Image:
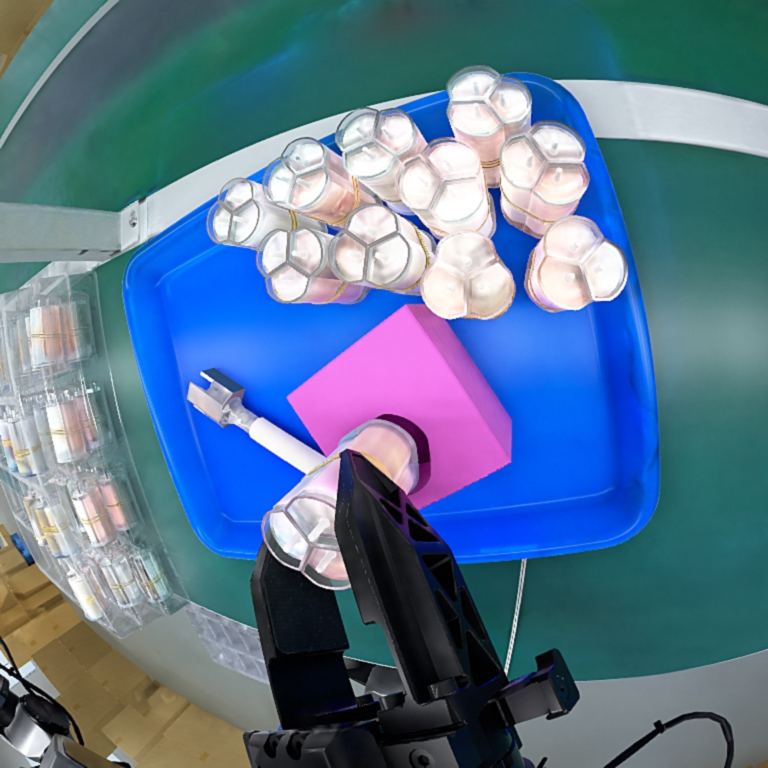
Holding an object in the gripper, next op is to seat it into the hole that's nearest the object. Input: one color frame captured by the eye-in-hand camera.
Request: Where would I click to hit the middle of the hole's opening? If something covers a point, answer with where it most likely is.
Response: (389, 457)
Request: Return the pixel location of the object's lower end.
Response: (379, 460)
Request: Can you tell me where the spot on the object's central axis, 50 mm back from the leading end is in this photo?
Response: (330, 521)
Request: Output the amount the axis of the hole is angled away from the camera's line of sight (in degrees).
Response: 29°
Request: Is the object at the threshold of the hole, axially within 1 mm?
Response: yes
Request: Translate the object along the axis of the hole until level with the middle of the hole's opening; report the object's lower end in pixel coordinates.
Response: (379, 460)
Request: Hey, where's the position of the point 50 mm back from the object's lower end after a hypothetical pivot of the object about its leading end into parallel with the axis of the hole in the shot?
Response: (327, 519)
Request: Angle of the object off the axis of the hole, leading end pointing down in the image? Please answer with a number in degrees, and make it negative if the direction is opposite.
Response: -1
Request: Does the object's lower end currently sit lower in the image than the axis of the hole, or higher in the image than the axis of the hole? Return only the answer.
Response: lower
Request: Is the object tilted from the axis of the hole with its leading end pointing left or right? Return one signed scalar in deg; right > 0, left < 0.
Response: -1
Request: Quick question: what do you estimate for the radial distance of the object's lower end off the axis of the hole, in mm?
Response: 5.1 mm
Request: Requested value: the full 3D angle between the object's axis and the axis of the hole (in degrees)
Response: 1°
